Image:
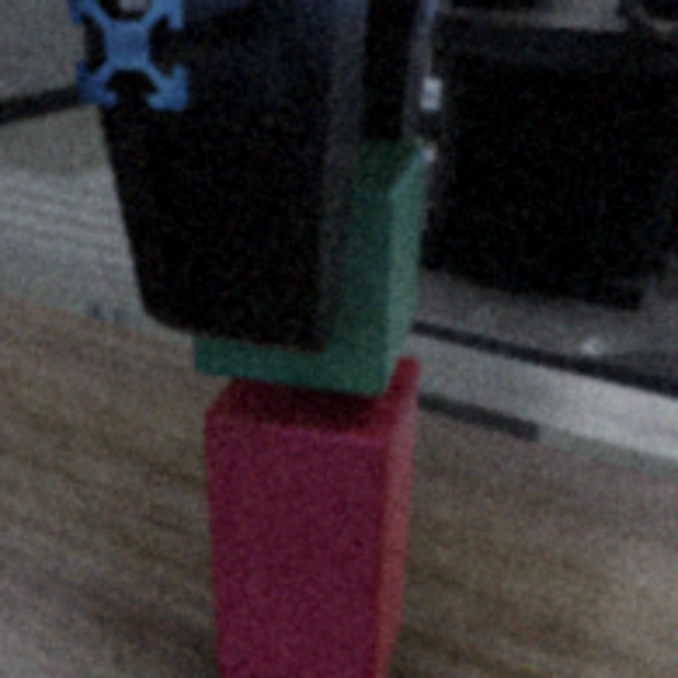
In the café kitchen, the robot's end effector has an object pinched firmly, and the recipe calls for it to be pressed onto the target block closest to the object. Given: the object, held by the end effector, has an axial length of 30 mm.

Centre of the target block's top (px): (318, 382)
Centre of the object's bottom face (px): (310, 345)
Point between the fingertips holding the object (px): (293, 287)
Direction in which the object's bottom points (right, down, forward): [-0.01, 0.87, 0.50]
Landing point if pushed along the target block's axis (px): (310, 376)
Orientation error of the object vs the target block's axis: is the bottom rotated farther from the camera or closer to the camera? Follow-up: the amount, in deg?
0.6° farther
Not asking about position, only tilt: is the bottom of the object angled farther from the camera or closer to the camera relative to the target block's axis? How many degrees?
0.6° farther
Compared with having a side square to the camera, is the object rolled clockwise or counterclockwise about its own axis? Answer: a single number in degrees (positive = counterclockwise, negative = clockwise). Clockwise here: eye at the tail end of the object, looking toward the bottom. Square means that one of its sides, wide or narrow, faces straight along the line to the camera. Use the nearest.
-14.3
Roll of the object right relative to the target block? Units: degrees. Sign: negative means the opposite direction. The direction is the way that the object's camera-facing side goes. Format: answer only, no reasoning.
0.6
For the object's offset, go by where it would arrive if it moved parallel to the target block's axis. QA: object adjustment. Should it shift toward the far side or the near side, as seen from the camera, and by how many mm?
Near side, 2.3 mm
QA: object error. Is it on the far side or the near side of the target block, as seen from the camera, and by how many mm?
Far side, 2.3 mm
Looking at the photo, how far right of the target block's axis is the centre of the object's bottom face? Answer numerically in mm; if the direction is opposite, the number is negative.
-1.3
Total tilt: 0.7°
